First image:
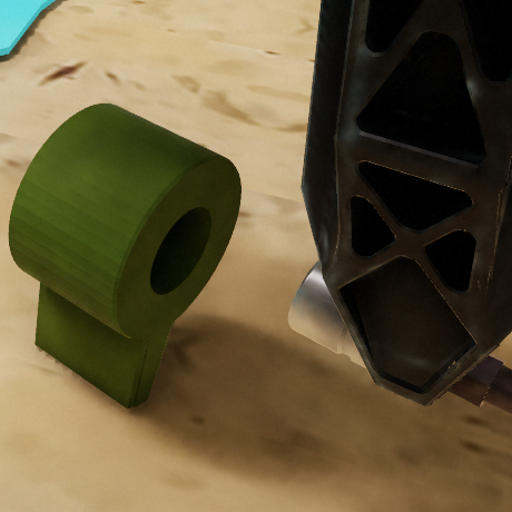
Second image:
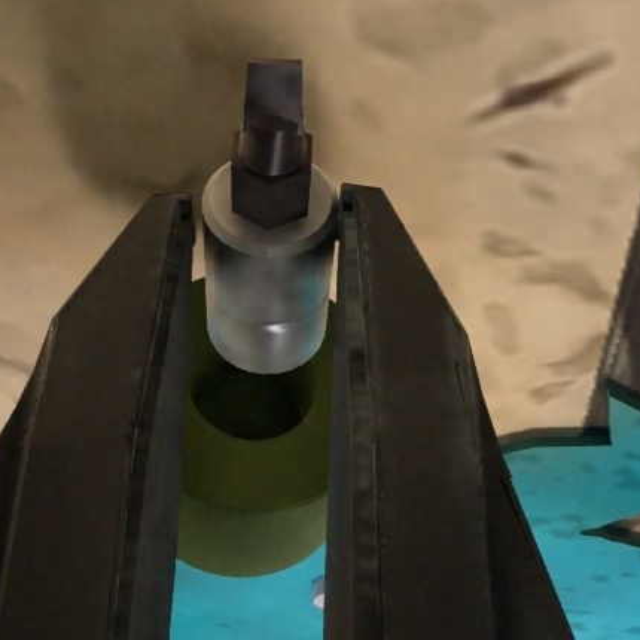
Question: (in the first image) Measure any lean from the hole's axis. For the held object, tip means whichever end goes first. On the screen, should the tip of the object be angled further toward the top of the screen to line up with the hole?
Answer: Yes

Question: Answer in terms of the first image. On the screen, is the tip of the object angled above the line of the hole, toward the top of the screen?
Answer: No

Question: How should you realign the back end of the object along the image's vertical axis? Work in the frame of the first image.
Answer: Tilt it down

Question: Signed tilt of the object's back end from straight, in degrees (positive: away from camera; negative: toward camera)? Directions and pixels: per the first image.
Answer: +4°

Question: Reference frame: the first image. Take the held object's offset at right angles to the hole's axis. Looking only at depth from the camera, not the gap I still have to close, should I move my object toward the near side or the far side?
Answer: Toward the far side.

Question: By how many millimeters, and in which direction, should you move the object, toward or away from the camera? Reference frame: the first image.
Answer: 3 mm away from the camera

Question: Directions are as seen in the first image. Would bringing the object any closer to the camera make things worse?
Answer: Yes

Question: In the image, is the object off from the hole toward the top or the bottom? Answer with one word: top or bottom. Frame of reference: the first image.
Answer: top

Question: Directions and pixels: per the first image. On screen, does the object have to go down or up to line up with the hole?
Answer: Down
